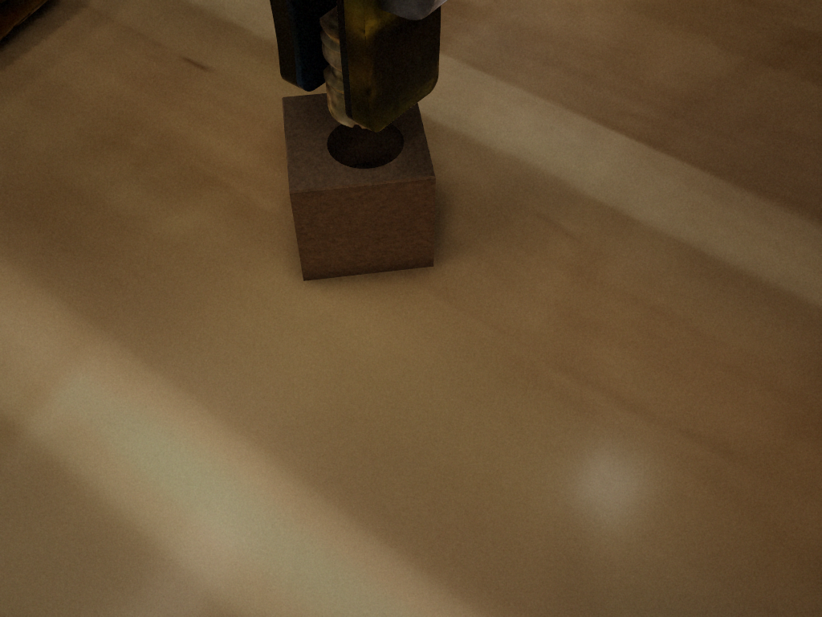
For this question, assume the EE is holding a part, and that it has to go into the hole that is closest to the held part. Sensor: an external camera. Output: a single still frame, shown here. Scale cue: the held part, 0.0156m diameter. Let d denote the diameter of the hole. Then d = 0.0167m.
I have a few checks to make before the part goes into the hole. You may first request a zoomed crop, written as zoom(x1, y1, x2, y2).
zoom(310, 50, 470, 210)
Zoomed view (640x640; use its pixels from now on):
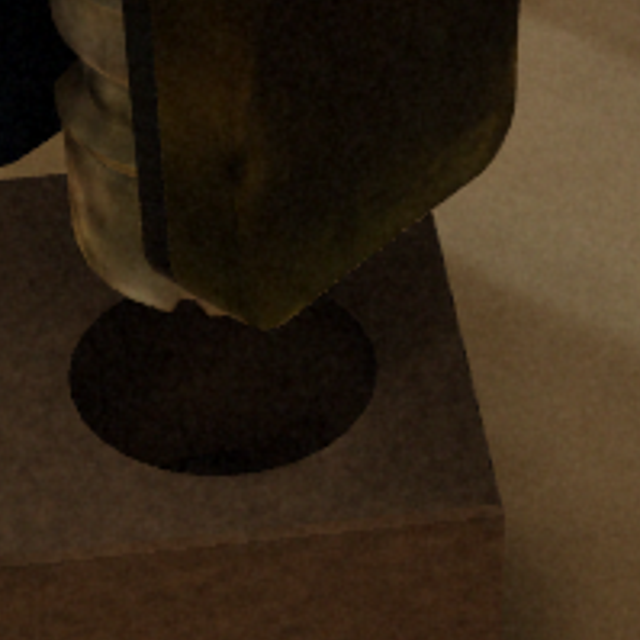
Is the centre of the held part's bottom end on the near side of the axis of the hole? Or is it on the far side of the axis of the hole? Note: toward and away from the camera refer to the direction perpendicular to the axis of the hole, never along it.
far side
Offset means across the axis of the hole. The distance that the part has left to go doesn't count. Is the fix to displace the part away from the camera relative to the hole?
No
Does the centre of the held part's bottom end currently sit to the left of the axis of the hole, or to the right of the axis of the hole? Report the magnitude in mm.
0 mm
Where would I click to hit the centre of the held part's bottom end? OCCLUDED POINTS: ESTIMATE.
(221, 234)
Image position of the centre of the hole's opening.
(223, 371)
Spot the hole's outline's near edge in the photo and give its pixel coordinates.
(229, 476)
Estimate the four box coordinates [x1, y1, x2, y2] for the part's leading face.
[77, 141, 365, 331]
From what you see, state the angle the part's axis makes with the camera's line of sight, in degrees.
51
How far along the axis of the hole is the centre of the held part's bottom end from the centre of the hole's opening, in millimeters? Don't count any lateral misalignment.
8 mm
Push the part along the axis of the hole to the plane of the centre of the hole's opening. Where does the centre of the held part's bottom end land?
(227, 346)
